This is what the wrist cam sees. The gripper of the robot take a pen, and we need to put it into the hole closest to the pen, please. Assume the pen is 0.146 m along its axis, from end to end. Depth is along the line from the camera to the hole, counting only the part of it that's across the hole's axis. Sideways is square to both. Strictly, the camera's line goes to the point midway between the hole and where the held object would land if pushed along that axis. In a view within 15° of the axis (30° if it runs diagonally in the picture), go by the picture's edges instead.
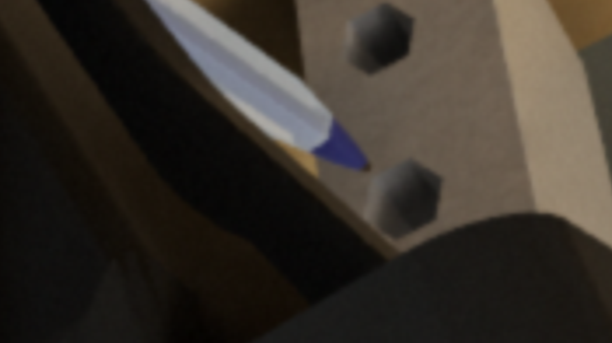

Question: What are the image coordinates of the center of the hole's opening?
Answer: [402, 198]

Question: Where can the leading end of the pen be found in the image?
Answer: [368, 168]

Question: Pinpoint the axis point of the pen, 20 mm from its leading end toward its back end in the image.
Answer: [278, 105]

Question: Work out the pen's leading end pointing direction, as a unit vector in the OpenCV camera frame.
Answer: [0.53, 0.41, 0.74]

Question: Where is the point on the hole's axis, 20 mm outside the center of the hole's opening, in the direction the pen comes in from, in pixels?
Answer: [342, 123]

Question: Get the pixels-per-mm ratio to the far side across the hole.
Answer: 6.5

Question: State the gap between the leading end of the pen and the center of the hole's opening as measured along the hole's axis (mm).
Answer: 15

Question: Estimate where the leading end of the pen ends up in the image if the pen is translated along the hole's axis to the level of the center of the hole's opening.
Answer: [413, 223]

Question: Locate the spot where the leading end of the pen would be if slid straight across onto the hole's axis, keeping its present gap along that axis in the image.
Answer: [357, 142]

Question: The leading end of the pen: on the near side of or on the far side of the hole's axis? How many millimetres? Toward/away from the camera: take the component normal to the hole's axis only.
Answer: 4 mm to the near side

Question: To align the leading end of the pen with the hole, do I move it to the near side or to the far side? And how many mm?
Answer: 4 mm to the far side

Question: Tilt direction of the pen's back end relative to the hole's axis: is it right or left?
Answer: Left
